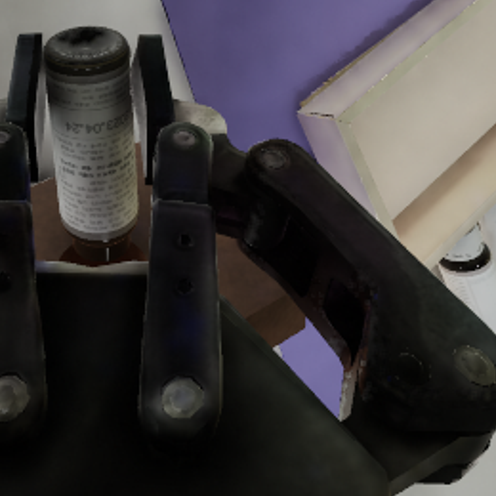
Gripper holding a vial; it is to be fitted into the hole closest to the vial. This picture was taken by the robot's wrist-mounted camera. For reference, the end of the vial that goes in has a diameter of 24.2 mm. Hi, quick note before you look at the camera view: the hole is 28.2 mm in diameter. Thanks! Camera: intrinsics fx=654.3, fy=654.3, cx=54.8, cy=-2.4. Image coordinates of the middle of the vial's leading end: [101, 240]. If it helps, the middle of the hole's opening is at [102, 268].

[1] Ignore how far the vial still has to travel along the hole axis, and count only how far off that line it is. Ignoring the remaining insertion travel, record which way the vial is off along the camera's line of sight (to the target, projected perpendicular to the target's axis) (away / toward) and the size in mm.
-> Away, 7.6 mm
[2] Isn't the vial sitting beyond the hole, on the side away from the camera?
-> Yes
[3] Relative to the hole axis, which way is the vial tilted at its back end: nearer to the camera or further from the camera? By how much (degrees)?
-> 0°
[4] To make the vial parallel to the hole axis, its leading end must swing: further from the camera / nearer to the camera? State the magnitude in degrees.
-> 0°
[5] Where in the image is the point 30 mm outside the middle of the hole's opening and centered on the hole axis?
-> [94, 189]
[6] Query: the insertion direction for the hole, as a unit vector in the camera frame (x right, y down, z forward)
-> [0.10, 0.92, 0.38]
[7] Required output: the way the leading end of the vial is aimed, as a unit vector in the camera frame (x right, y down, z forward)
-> [0.09, 0.92, 0.38]
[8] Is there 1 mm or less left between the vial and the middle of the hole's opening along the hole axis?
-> No
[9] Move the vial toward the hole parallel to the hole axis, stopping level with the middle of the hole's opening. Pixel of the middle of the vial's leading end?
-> [102, 249]
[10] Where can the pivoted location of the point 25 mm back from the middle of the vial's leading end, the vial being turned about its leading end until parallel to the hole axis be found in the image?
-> [95, 176]
